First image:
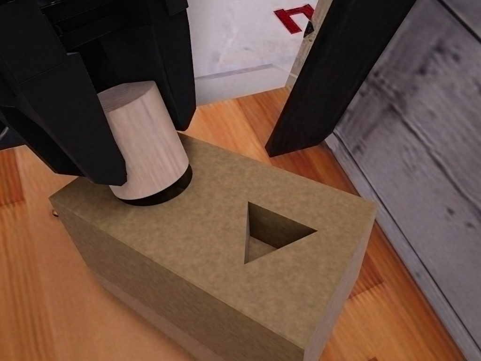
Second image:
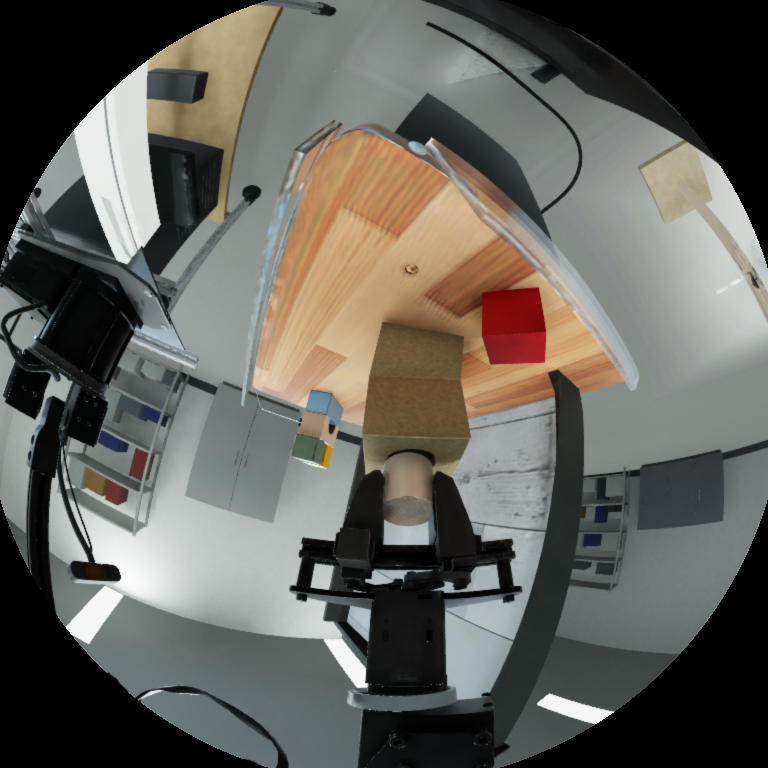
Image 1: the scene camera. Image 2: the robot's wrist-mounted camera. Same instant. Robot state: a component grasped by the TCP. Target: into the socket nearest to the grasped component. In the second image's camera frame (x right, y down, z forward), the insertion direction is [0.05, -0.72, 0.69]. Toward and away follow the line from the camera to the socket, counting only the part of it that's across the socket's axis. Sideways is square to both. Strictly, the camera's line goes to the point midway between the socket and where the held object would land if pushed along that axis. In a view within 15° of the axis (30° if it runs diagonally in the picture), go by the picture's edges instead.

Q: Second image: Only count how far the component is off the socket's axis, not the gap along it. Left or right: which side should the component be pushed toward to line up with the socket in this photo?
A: right
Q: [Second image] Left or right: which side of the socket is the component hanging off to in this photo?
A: left
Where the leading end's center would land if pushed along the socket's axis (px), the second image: [407, 463]
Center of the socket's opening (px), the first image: [152, 177]
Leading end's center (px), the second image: [407, 469]
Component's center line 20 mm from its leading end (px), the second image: [407, 497]
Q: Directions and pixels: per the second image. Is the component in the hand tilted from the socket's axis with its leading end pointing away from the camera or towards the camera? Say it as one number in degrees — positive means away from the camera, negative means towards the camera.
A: +15.3
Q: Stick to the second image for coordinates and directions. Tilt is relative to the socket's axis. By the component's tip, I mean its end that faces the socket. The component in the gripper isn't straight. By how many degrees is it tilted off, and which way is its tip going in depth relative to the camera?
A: 15.3°, tip away from the camera
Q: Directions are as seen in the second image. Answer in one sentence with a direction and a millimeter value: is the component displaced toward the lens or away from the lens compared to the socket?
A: It is displaced 2.0 mm away from the lens.
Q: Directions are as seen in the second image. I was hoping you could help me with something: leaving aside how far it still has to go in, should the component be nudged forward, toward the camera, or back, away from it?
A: forward
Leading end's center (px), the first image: [151, 175]
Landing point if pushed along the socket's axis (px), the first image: [153, 182]
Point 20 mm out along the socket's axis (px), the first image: [140, 132]
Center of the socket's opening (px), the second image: [411, 461]
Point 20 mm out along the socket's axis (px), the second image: [411, 494]
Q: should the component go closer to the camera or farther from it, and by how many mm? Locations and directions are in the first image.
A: farther from the camera, 2.9 mm
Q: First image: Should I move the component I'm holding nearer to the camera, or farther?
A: I should move it farther.
